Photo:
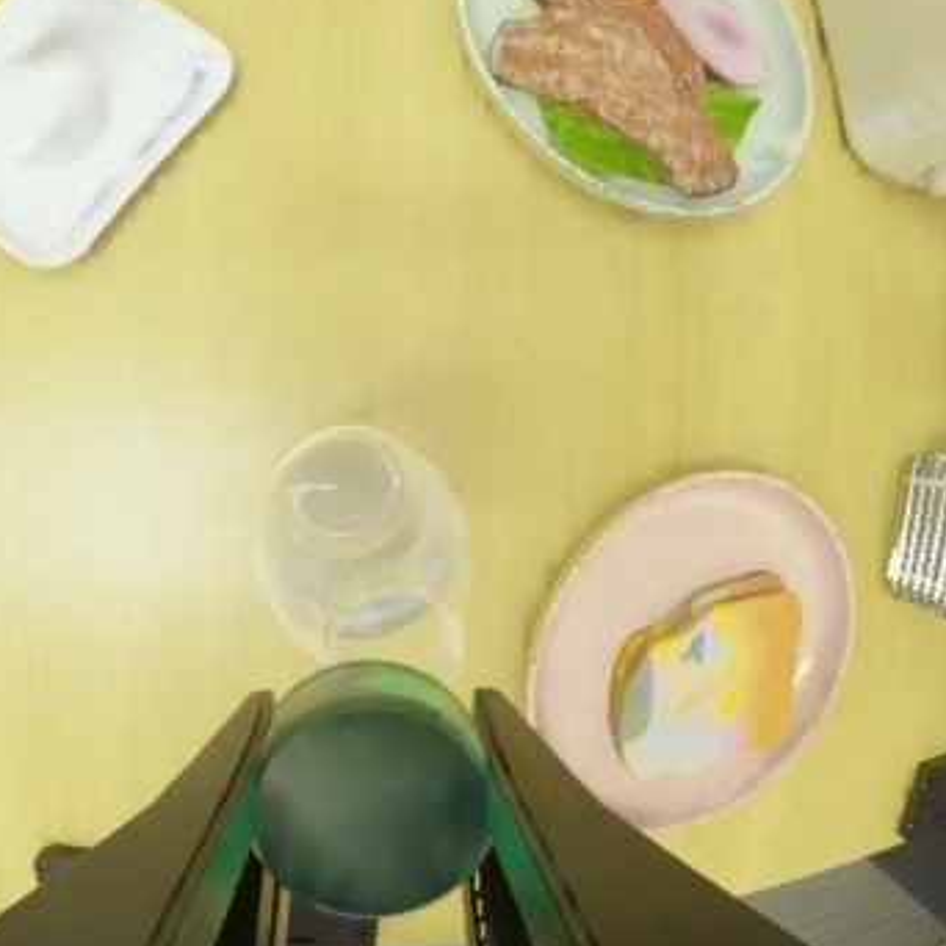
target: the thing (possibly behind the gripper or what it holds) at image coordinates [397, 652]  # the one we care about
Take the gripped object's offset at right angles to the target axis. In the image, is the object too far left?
Yes
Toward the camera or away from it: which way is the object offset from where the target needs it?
Away
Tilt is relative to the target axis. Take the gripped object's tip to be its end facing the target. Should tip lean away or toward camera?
toward
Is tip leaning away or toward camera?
away
